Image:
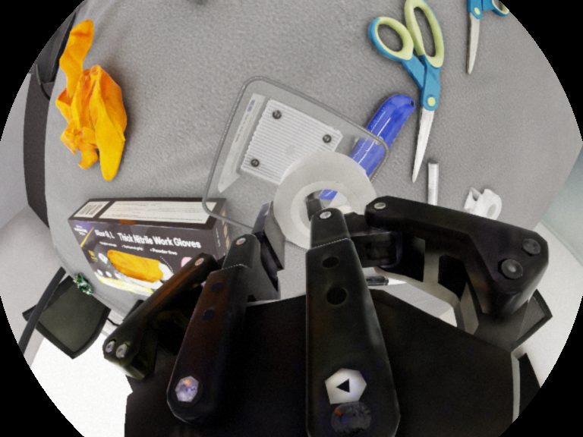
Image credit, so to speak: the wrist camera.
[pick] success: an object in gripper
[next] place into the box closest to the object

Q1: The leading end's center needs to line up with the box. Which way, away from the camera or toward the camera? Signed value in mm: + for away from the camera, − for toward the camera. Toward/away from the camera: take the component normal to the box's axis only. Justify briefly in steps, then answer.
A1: Leading end at (324, 195), box at (291, 178)
Gap along the axis ≈ 13.1 mm
Pushed straight in, it lands at (321, 186)
Its miss has a component of 13.6 px away from the camera
Scale that way ≈ 1.45 px/mm
Offset = 13.6 / 1.45 = 9.4 mm
So: -9.4
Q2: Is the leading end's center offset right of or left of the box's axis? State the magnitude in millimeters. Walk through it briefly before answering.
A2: Leading end at (324, 195), box at (291, 178)
Gap along the axis ≈ 13.1 mm
Pushed straight in, it lands at (321, 186)
Its miss has a component of 28.7 px right
Scale that way ≈ 1.58 px/mm
Offset = 28.7 / 1.58 = 18.2 mm
So: right, 18.2 mm
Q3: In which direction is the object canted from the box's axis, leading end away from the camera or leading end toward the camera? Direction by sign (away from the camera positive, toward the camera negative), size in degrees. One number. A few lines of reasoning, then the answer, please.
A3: If it were straight, the object would be seen about 28° from end-on
It's seen about 28° from end-on
Its rear end leans 28 - 28 = 0°
So: 0
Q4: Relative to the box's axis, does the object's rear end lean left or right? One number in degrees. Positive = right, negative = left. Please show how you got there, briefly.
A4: Leading end at (324, 195)
10 mm back along its center line: (325, 204)
If it were straight, that would be at (327, 203)
The difference has a component of 2.3 px left
At about 1.83 px/mm, that's 2.3 / 1.83 = 1.3 mm
Its rear end leans asin(1.3 / 10) = 7° that way, so its leading end points right
So: -7
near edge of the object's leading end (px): (317, 151)
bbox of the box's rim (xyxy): [202, 75, 391, 254]
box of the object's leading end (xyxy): [278, 150, 370, 232]
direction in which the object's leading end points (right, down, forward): [0.11, -0.56, 0.82]
